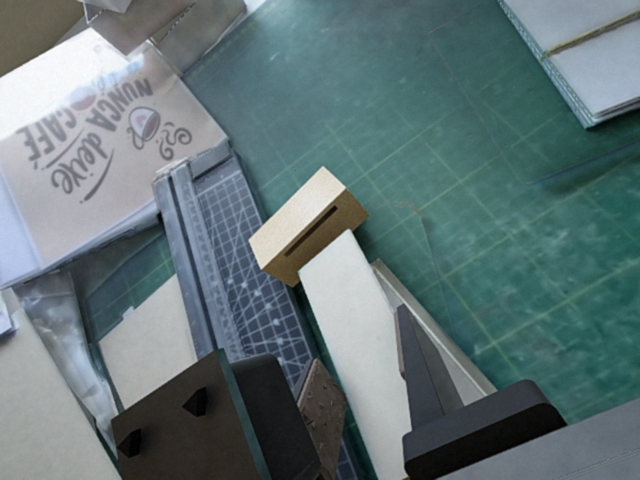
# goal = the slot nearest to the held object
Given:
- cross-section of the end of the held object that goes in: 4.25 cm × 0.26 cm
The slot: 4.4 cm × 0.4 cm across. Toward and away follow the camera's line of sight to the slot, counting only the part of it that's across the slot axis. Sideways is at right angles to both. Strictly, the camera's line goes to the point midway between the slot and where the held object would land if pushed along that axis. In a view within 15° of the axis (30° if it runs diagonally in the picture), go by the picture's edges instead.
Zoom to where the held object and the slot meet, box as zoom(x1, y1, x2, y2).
zoom(230, 130, 580, 480)
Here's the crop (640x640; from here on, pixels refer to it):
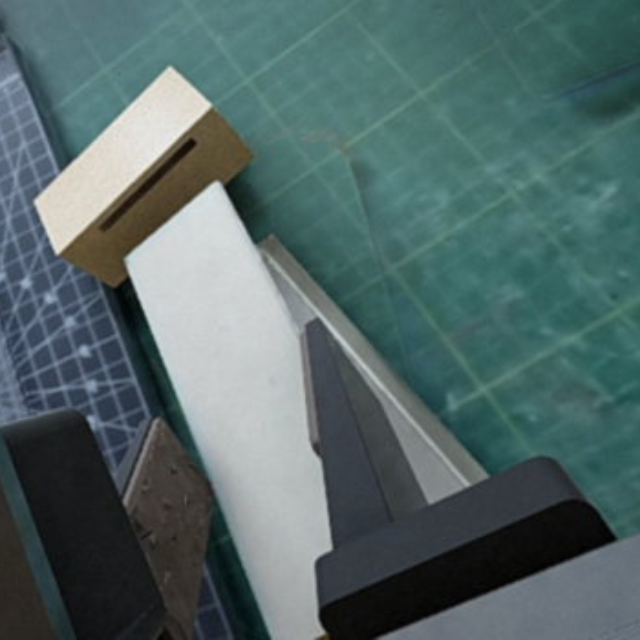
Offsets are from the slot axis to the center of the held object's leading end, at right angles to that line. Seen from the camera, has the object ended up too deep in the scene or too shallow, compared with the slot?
Too deep
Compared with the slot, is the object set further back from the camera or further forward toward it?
Further back
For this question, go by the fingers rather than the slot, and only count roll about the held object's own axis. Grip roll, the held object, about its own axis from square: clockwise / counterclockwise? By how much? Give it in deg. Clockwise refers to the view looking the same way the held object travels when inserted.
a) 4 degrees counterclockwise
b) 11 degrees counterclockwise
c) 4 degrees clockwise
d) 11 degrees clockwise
b
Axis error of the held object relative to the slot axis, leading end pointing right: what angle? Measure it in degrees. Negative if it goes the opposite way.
9
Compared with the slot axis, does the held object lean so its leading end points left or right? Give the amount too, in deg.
9 degrees right
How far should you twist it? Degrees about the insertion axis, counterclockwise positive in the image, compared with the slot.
-12
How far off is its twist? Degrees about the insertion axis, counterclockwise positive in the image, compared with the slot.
+12
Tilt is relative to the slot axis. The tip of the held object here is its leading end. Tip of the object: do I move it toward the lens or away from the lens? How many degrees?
Away from the lens, 12°
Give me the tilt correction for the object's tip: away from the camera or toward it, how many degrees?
Away from the camera, 12°
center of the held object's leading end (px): (168, 220)
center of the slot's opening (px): (146, 186)
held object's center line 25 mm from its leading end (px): (199, 287)
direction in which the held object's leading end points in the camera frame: [-0.35, -0.75, 0.56]
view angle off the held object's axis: 58 degrees
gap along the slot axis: 16.2 mm
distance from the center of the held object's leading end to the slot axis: 3.2 mm
